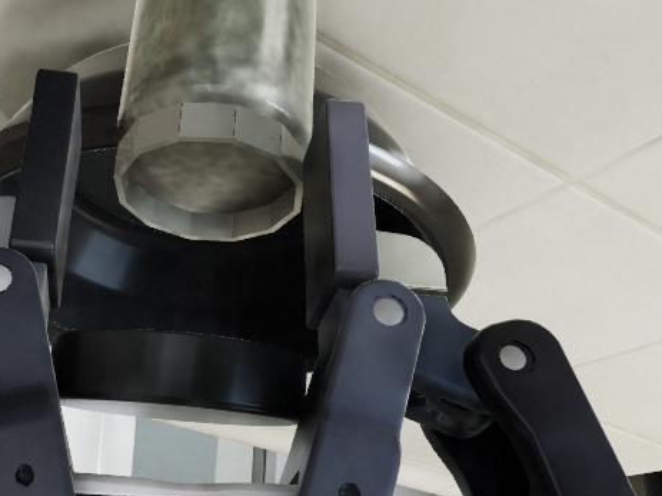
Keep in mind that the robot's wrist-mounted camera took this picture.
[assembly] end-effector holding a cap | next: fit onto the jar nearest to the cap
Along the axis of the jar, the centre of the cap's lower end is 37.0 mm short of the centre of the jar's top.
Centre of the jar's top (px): (208, 194)
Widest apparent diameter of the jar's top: 190 px
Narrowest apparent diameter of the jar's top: 103 px
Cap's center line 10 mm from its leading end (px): (175, 407)
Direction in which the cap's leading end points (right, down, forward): [0.09, -0.98, 0.20]
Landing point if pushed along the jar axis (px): (197, 175)
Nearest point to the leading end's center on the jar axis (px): (193, 364)
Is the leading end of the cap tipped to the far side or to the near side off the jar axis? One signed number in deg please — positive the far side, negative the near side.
-14
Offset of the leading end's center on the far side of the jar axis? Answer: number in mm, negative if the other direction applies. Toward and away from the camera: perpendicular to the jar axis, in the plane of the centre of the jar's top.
-6.2
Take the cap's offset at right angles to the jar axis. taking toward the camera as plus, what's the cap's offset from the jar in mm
+6.2 mm
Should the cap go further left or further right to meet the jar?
right
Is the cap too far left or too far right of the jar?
left
